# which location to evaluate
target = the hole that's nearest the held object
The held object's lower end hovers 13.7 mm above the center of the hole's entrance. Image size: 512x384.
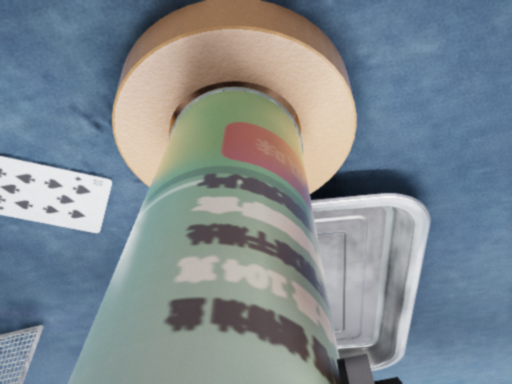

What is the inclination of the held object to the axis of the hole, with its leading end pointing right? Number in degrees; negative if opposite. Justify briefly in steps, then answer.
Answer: Leading end at (235, 152)
50 mm back along its center line: (231, 196)
If it were straight, that would be at (236, 227)
The difference has a component of 4.8 px left
At about 2.27 px/mm, that's 4.8 / 2.27 = 2.1 mm
Its rear end leans asin(2.1 / 50) = 2° that way, so its leading end points right
Answer: 2
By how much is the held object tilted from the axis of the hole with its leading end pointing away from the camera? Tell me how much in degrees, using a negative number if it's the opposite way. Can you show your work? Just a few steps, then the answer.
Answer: Leading end at (235, 152)
50 mm back along its center line: (231, 196)
If it were straight, that would be at (236, 227)
The difference has a component of 25.7 px closer to the camera
At about 1.49 px/mm, that's 25.7 / 1.49 = 17.2 mm
Its rear end leans asin(17.2 / 50) = 20° that way, so its leading end points farther from the camera
Answer: 20
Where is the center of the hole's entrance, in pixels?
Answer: (235, 135)
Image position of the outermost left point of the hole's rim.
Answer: (169, 135)
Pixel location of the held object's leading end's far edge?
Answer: (235, 210)
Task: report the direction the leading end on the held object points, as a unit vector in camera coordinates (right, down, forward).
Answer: [0.01, -0.45, 0.89]
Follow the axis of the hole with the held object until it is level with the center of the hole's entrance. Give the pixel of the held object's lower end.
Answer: (235, 134)
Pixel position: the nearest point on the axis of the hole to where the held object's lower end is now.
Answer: (235, 153)
